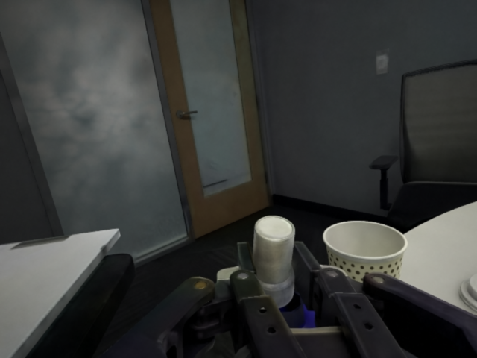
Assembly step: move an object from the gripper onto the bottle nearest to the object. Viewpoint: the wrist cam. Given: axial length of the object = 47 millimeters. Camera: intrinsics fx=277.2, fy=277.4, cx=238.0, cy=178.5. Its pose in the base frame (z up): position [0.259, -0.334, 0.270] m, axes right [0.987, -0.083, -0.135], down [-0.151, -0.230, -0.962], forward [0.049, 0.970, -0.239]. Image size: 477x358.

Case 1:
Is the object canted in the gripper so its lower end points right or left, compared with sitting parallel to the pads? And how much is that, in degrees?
1° right
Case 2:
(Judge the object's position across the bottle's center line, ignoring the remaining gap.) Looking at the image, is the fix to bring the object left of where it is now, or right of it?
The fix is to bring it right.
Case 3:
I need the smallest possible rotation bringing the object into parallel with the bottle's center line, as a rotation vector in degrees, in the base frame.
[-15, -7, 0]
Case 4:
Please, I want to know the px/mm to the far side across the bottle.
1.1
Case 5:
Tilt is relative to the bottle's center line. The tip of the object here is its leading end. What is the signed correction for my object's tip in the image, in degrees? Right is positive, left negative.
9°
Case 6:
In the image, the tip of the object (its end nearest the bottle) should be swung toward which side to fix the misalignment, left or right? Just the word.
right
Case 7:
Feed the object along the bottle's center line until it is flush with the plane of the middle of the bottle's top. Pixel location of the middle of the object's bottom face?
(270, 298)
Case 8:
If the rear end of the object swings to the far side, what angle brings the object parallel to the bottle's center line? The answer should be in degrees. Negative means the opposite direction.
14
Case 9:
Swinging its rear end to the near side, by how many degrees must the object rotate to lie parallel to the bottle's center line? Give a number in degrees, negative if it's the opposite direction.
-14
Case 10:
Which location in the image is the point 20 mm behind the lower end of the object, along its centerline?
(271, 264)
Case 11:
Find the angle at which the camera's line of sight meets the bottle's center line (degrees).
52
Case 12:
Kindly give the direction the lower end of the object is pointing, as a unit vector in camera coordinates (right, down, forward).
[-0.01, 0.88, 0.47]
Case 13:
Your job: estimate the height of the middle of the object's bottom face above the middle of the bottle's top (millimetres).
7.3
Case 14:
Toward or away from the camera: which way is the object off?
Away from the camera
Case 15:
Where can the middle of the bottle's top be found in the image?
(284, 300)
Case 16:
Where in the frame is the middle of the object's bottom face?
(269, 288)
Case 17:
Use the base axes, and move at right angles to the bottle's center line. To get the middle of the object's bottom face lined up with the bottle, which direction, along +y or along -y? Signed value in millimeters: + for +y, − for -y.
-3.6
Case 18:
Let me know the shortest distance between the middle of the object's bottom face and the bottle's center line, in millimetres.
8.5
